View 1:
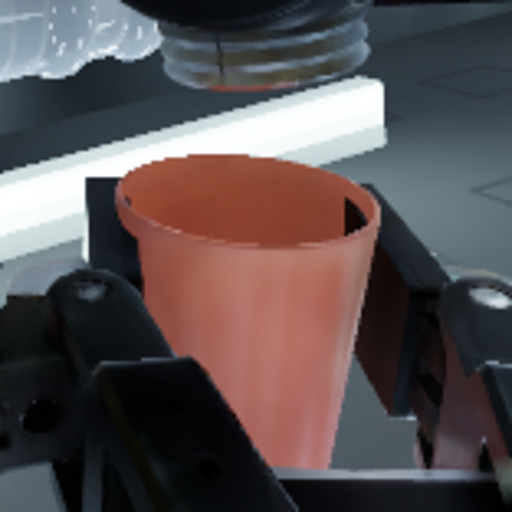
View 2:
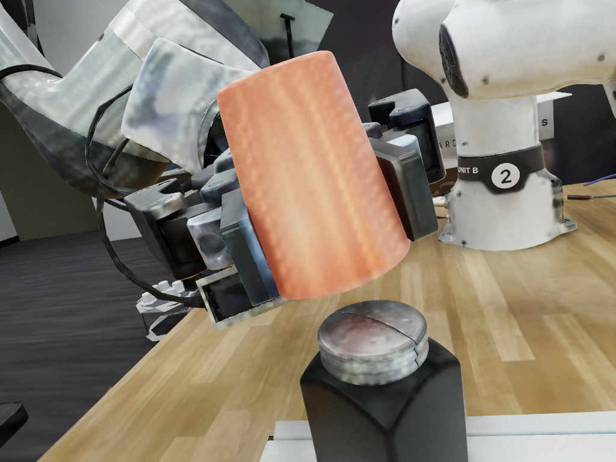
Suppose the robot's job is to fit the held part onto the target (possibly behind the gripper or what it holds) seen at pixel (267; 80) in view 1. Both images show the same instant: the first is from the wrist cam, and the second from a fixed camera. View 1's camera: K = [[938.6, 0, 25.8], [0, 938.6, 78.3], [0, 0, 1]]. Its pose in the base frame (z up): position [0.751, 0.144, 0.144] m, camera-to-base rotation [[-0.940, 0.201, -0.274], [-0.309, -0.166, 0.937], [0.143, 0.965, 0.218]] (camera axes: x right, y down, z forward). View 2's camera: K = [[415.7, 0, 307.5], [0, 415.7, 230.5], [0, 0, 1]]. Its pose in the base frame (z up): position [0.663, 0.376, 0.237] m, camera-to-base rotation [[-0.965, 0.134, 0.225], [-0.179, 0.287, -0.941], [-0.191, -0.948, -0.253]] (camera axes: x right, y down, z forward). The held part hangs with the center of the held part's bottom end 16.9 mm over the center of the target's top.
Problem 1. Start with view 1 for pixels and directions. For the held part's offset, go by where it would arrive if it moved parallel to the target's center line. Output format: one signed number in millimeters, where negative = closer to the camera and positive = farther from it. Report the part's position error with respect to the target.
-3
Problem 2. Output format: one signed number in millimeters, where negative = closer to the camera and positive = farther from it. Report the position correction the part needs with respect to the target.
3
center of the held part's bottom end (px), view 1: (245,191)
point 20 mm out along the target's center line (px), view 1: (278,201)
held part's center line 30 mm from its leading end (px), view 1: (235,364)
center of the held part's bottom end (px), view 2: (337,261)
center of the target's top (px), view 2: (367,314)
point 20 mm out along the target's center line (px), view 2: (356,249)
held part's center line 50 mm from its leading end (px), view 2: (275,80)
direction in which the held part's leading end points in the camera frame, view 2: [0.32, 0.91, 0.27]
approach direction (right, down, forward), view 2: [0.19, 0.95, 0.25]
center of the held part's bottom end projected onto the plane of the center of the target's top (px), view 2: (348,316)
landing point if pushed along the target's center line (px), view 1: (234,87)
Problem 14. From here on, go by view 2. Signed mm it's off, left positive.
6 mm
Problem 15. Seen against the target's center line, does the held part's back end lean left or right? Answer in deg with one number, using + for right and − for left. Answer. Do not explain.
-8
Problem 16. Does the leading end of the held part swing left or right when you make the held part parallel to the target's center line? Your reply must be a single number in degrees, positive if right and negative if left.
-8
